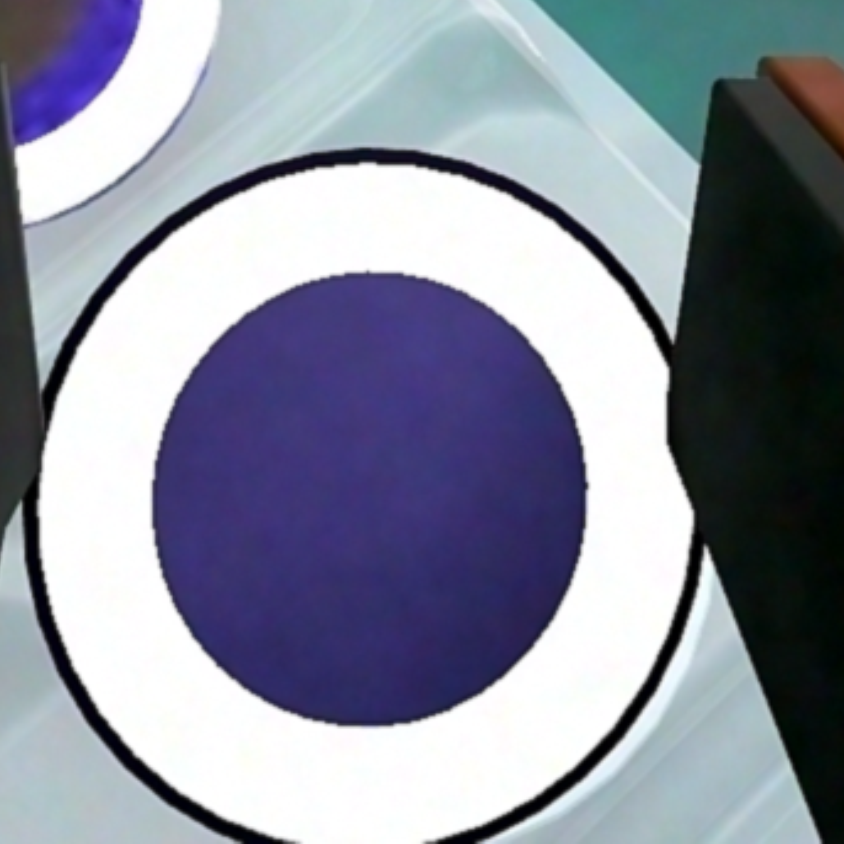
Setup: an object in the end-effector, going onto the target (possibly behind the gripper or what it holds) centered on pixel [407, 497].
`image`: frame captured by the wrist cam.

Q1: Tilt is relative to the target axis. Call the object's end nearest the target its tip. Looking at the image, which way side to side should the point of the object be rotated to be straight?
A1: Right
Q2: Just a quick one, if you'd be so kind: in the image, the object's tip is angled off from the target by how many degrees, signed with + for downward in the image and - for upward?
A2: -14°
